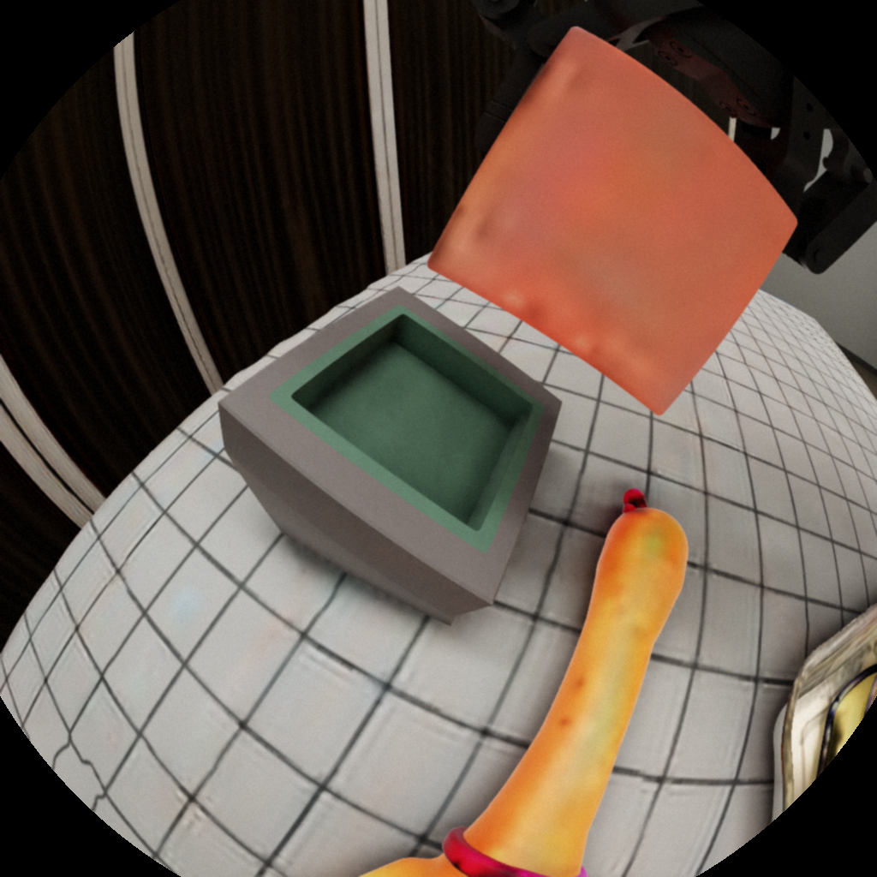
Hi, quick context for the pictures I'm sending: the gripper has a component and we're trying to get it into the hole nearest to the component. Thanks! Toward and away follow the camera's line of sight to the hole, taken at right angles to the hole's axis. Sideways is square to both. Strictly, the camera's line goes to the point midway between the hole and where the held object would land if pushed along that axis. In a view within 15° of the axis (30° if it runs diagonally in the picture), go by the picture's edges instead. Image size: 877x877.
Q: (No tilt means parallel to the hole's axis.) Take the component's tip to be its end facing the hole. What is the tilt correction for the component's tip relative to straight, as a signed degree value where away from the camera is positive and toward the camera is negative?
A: +14°
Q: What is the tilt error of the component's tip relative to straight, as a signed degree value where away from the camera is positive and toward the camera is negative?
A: -14°
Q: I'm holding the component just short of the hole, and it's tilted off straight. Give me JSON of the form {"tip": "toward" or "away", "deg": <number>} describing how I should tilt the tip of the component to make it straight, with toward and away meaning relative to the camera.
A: {"tip": "away", "deg": 14}
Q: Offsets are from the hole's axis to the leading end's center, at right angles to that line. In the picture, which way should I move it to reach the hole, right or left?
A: left
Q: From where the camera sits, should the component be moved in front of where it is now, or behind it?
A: in front
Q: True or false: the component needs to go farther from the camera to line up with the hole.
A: False
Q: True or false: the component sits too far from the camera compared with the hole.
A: True
